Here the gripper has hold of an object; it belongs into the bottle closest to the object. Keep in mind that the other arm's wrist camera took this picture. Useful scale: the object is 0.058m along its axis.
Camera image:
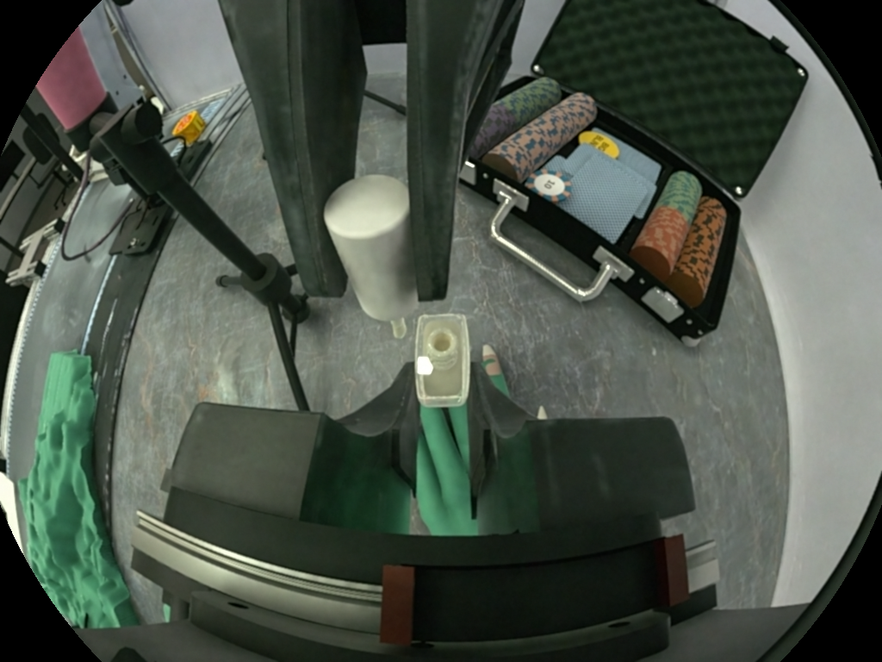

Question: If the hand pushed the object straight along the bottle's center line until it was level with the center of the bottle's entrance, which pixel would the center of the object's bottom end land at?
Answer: (405, 345)
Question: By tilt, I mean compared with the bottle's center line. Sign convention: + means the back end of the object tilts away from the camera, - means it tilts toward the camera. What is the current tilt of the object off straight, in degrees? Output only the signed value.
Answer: +3
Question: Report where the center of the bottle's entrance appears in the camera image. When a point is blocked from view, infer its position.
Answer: (441, 342)
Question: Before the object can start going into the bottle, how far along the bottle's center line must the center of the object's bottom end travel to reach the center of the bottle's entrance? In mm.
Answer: 12 mm
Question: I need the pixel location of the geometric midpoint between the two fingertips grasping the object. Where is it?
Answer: (369, 281)
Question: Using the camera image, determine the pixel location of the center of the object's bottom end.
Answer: (401, 335)
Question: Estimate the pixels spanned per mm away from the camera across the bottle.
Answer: 2.7
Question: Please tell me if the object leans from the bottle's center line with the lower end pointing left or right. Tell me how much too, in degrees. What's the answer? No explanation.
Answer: Left, 3°
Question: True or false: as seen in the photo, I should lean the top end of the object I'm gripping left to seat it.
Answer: True
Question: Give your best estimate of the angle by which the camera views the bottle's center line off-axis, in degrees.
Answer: 18°
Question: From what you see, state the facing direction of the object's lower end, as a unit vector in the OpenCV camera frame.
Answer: [-0.01, 0.39, 0.92]
